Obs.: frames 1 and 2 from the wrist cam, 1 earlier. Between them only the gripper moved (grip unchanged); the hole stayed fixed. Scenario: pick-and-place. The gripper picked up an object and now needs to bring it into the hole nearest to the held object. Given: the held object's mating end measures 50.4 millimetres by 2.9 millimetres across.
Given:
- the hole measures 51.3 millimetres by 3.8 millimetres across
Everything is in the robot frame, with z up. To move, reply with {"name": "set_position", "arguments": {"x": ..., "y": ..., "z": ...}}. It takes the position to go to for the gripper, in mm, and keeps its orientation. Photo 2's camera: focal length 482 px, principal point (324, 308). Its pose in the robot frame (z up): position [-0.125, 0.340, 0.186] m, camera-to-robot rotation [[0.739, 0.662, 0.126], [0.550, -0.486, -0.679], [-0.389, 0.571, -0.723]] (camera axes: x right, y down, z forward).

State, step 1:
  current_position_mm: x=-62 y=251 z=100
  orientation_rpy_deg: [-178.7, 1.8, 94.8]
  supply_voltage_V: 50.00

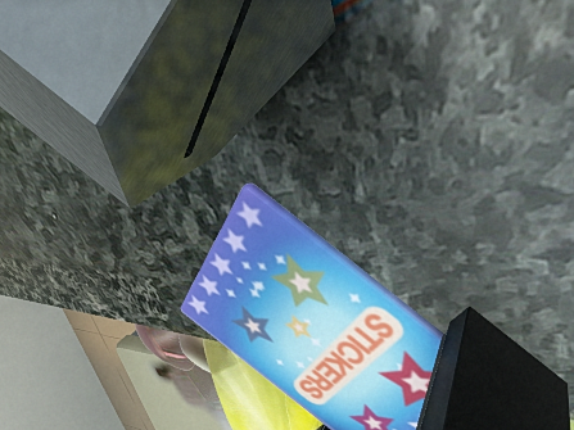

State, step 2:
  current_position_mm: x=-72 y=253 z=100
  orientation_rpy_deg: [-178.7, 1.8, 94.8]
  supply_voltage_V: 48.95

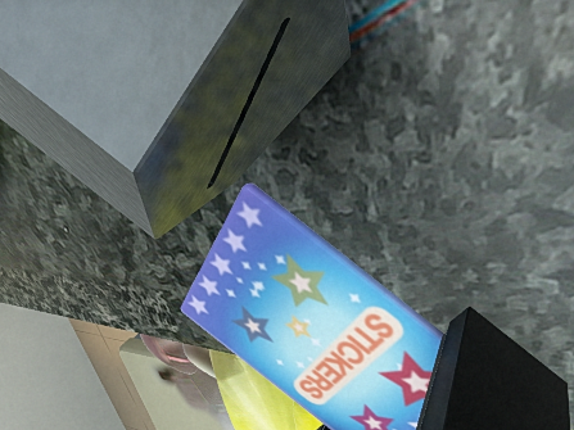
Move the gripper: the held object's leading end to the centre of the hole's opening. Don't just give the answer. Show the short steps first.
Now at x=-72 y=253 z=100
Move by x=-16 y=22 z=-22
x: -72 - 16 = -88
y: 253 + 22 = 275
z: 100 - 22 = 78
=> {"name": "set_position", "arguments": {"x": -88, "y": 275, "z": 78}}

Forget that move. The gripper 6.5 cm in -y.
{"name": "set_position", "arguments": {"x": -72, "y": 188, "z": 100}}
